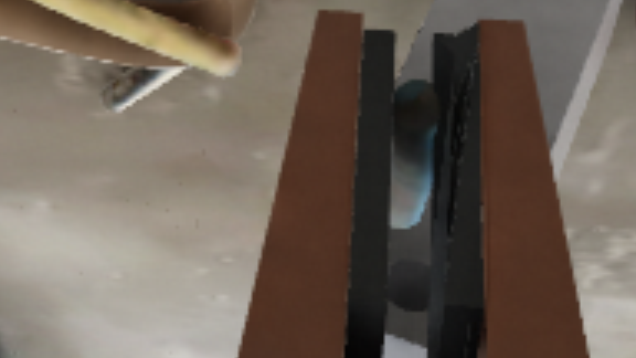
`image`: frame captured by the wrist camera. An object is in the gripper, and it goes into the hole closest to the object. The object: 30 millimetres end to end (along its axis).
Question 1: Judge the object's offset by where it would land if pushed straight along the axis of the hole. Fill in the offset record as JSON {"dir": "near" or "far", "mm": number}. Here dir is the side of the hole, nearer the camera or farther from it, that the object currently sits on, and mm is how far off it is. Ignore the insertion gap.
{"dir": "far", "mm": 5.4}

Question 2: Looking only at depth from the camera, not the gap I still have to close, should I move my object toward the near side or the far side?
Toward the near side.

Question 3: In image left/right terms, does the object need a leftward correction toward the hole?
No

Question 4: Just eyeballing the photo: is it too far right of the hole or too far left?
It's too far left.

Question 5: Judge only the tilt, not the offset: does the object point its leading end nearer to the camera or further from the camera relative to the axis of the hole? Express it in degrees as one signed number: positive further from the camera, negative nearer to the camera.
12
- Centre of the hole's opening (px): x=412, y=285
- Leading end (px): x=400, y=212
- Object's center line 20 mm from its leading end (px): x=411, y=139
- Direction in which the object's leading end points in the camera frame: [-0.01, 0.38, 0.93]
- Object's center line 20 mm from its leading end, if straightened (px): x=415, y=103
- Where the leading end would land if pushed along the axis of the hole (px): x=396, y=240
